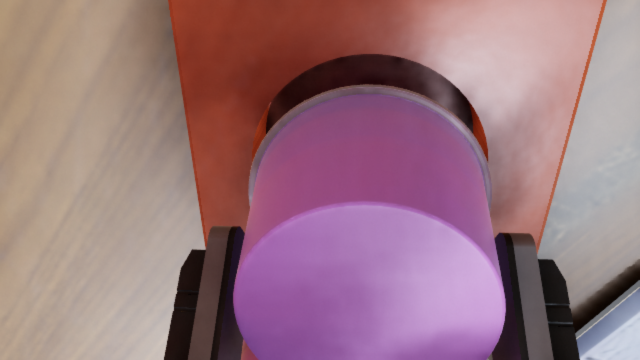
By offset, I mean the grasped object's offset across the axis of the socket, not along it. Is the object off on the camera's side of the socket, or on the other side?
the other side
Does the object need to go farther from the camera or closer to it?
Closer to the camera, by 4.3 mm.
